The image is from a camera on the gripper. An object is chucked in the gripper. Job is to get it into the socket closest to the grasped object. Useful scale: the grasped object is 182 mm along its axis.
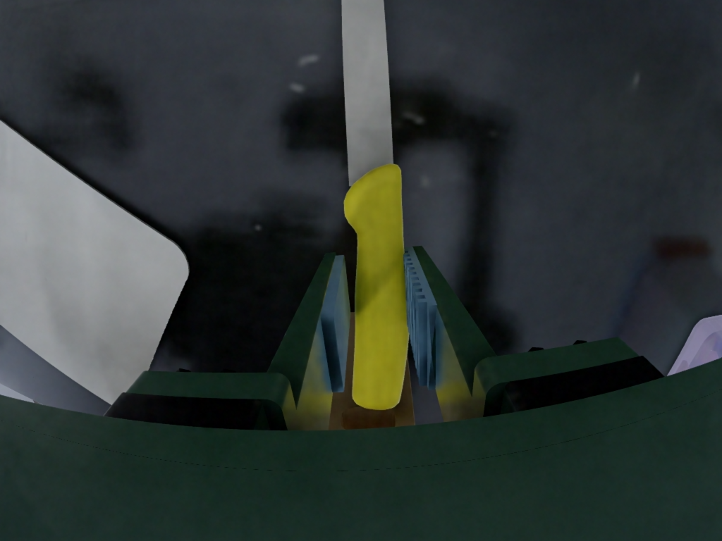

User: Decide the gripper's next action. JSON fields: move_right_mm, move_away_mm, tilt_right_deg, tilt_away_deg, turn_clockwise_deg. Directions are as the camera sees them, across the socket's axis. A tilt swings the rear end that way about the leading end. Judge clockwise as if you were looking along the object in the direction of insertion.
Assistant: {"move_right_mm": -4.4, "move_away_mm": -0.4, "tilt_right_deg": -2, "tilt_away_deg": -12, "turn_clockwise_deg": 0}

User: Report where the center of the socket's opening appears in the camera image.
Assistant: [368, 419]

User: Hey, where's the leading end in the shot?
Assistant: [378, 406]

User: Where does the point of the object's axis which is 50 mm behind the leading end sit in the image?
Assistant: [379, 295]

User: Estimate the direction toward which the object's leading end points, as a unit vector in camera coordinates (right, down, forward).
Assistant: [0.01, 0.94, 0.34]

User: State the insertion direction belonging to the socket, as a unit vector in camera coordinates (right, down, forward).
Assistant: [0.05, 0.85, 0.53]

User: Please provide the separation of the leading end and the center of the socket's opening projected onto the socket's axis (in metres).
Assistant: 0.009 m

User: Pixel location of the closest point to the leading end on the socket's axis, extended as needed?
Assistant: [367, 407]

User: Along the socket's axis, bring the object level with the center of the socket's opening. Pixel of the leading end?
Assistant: [378, 418]
